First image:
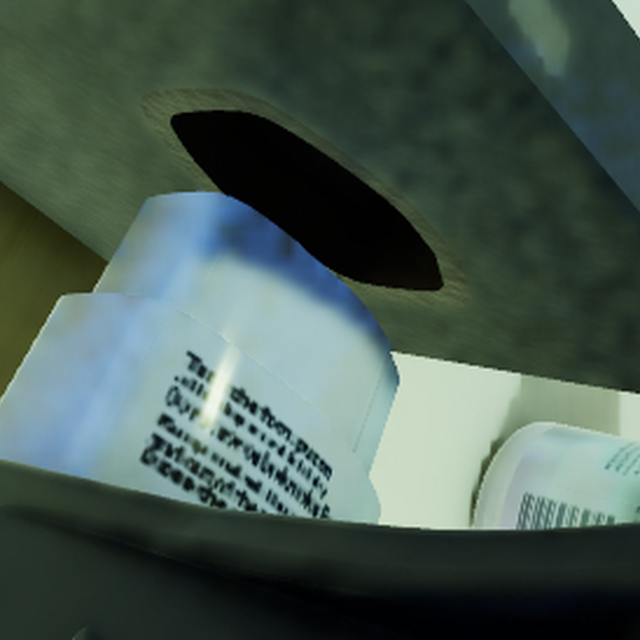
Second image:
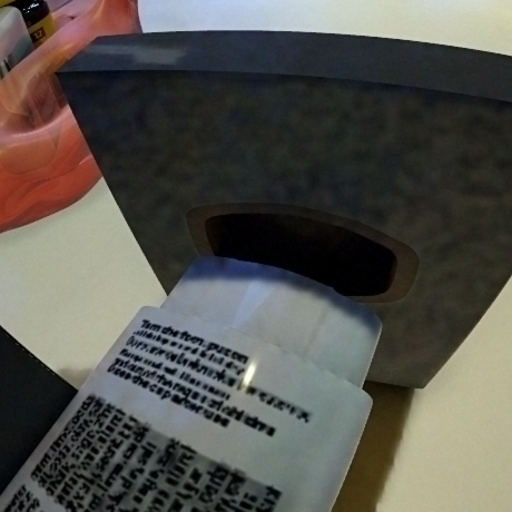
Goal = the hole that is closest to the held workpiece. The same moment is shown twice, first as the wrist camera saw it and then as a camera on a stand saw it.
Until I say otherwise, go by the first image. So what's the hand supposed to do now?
Tilt the held workpiece's tail end 8.9° away from the camera, pivoting on its leading end. Then guide it straight in.
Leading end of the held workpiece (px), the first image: [274, 296]
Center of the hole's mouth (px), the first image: [310, 206]
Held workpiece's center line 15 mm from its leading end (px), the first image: [225, 409]
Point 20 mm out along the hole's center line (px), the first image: [247, 353]
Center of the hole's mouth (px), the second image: [297, 258]
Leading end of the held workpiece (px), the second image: [282, 307]
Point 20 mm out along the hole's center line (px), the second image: [270, 341]
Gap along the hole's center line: 12.4 mm
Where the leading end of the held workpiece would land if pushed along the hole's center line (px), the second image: [298, 257]
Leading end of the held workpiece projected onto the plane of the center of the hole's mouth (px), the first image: [312, 207]
